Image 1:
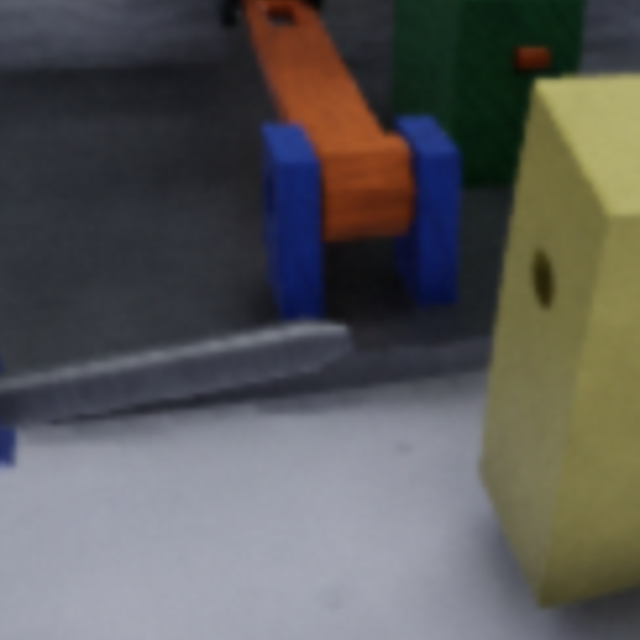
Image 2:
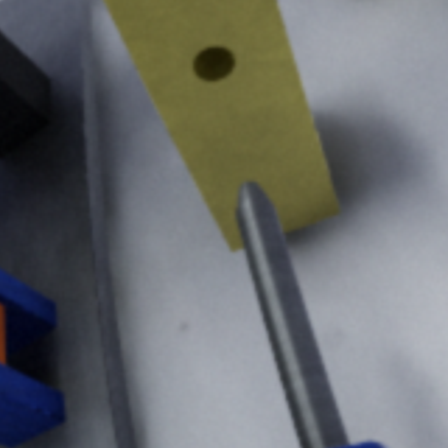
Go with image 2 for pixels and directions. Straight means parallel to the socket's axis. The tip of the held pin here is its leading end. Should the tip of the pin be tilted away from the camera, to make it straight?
Yes
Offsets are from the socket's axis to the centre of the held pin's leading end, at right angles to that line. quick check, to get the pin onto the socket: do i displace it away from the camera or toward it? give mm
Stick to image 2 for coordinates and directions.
toward the camera, 6 mm
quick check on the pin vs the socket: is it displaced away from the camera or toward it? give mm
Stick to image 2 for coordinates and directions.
away from the camera, 6 mm
